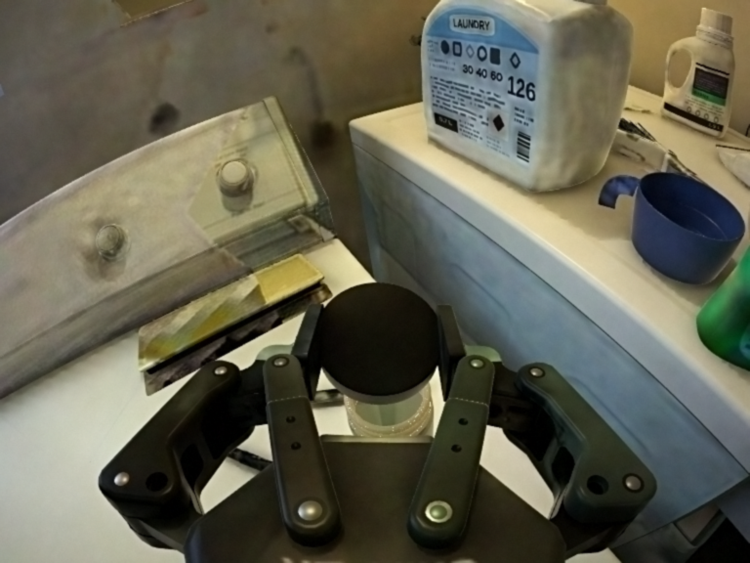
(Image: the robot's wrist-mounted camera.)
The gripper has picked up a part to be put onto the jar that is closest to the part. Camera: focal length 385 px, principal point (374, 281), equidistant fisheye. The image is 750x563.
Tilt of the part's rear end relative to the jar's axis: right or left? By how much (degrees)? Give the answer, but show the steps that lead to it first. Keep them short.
Bottom at (378, 348)
10 mm back along its center line: (378, 337)
If it were straight, that would be at (375, 333)
The difference has a component of 2.2 px right
At about 2.48 px/mm, that's 2.2 / 2.48 = 0.9 mm
Its rear end leans asin(0.9 / 10) = 5° that way, so its bottom points left
Answer: Right, 5°
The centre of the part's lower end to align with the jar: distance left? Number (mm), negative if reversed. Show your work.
Bottom at (378, 348), jar at (386, 392)
Gap along the axis ≈ 37.0 mm
Pushed straight on, it lands at (387, 392)
Its miss has a component of 0.2 px right
Scale that way ≈ 2.01 px/mm
Offset = 0.2 / 2.01 = 0.1 mm
Answer: 0.1
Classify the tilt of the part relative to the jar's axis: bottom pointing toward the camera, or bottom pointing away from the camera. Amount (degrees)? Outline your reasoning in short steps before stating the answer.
Bottom at (378, 348)
10 mm back along its center line: (378, 337)
If it were straight, that would be at (375, 333)
The difference has a component of 4.5 px toward the camera
At about 1.9 px/mm, that's 4.5 / 1.9 = 2.4 mm
Its rear end leans asin(2.4 / 10) = 14° that way, so its bottom points away from the camera
Answer: Away, 14°
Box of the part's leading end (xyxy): [318, 298, 438, 404]
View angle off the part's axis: 25°
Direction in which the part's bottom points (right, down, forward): [0.00, 0.57, 0.82]
